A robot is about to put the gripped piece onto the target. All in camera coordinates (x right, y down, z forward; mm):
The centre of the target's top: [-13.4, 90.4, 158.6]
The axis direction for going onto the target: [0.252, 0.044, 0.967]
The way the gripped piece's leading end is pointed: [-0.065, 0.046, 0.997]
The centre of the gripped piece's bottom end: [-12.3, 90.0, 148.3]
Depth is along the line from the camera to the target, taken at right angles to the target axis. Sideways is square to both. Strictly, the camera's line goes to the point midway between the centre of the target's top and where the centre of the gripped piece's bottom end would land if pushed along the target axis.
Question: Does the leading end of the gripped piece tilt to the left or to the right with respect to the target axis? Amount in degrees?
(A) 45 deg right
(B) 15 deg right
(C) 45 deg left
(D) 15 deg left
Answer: D
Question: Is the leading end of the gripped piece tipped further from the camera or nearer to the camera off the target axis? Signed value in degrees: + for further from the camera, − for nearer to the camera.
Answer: 10
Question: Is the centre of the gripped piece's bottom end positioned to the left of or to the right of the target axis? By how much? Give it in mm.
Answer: Right, 3.1 mm
